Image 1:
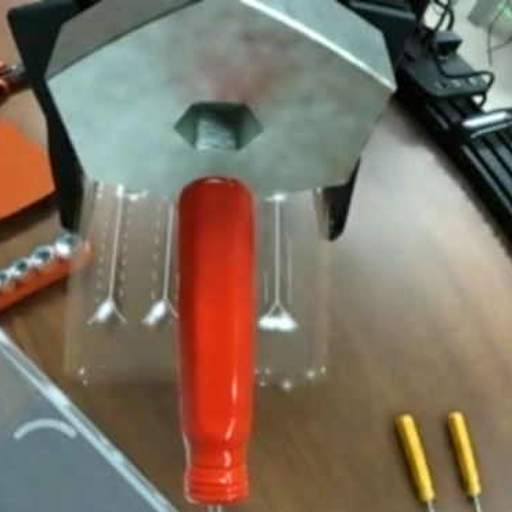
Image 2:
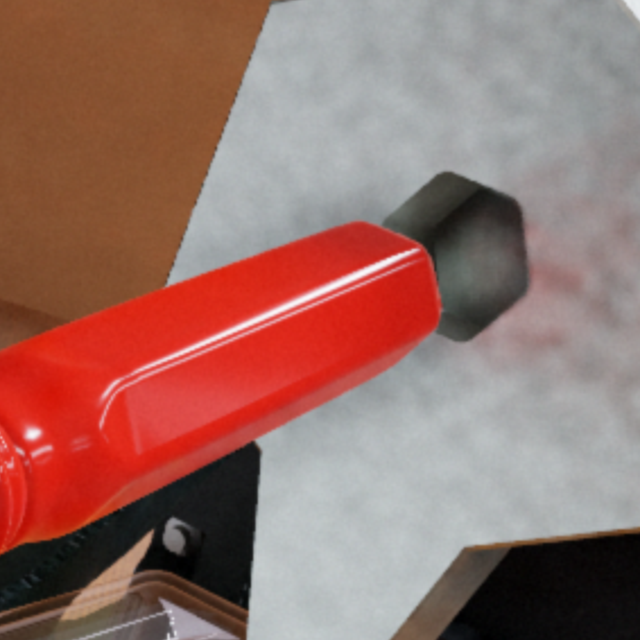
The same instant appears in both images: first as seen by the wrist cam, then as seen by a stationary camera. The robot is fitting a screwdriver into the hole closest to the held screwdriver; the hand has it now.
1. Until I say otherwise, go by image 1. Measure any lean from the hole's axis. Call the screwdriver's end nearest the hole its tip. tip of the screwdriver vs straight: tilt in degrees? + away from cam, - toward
-13°

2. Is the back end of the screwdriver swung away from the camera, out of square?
Yes

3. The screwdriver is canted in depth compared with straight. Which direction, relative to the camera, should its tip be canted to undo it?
Away from the camera

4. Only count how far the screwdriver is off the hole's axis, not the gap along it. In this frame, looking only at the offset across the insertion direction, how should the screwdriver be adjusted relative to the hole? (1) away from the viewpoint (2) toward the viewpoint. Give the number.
2

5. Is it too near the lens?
No

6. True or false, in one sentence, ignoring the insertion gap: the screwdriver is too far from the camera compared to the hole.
True, it is too far from the camera.
